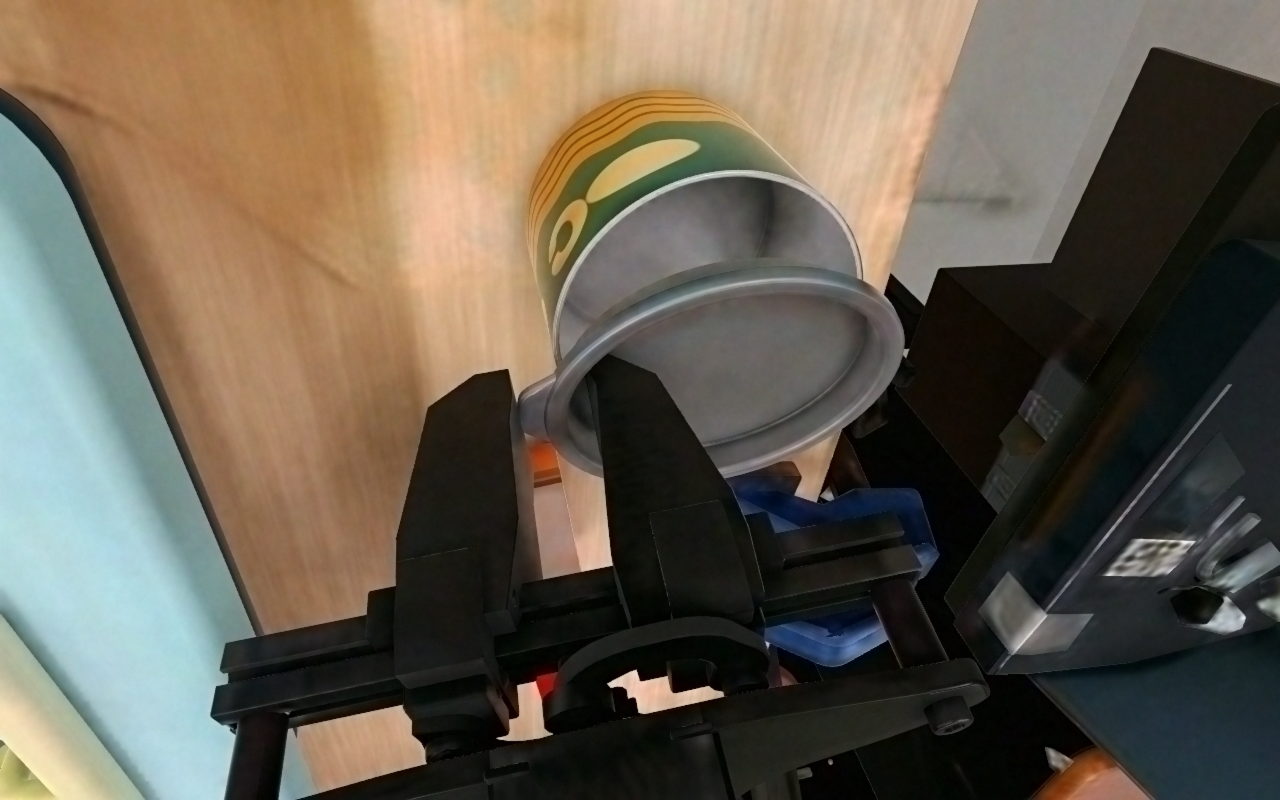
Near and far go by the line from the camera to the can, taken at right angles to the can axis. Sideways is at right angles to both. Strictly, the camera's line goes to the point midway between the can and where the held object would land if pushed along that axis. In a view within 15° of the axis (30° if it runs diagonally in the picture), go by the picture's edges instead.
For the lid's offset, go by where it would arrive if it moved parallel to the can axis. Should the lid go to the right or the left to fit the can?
It should go to the right.

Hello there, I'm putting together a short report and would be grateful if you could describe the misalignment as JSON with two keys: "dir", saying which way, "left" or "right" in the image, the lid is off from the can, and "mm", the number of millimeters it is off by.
{"dir": "left", "mm": 3.1}

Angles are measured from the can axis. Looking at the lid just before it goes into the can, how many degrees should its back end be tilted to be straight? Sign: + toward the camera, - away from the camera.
+16°

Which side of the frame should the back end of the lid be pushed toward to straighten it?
Right
